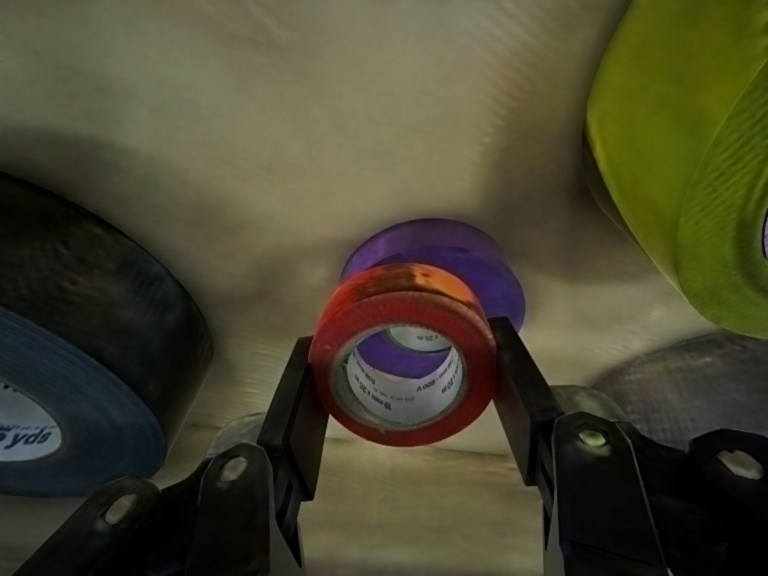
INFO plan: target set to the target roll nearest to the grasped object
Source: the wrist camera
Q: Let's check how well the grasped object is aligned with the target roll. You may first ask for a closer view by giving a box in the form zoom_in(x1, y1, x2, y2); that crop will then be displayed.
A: zoom_in(190, 30, 650, 490)
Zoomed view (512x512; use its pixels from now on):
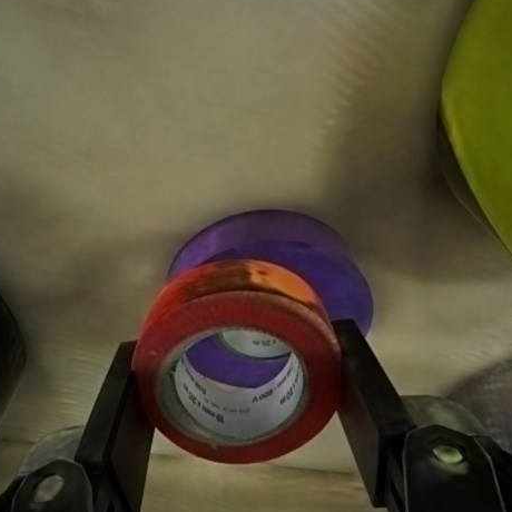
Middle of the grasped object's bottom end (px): (237, 345)
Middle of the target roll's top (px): (268, 328)
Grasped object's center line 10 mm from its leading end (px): (238, 368)
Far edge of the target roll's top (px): (272, 390)
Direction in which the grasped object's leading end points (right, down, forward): [0.02, -0.45, 0.89]
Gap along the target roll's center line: 0.0245 m
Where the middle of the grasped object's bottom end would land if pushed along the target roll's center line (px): (234, 288)
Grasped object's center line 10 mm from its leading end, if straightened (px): (239, 375)
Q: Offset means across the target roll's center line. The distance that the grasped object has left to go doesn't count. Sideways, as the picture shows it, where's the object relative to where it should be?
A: Too far left
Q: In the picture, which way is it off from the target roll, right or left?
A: left
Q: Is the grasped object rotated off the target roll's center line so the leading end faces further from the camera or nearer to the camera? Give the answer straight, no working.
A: Further
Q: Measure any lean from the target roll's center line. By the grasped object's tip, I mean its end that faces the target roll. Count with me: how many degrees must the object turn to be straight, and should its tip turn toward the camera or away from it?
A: 13.3 degrees, toward the camera.
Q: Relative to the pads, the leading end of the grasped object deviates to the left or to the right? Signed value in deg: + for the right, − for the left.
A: 0.2
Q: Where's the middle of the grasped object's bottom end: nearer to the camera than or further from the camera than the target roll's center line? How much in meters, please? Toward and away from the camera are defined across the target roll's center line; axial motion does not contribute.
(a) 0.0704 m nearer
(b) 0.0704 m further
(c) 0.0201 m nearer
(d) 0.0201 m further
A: c
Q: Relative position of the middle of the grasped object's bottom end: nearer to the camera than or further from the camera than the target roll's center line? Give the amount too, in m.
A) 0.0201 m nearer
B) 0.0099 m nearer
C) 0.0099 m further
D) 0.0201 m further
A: A
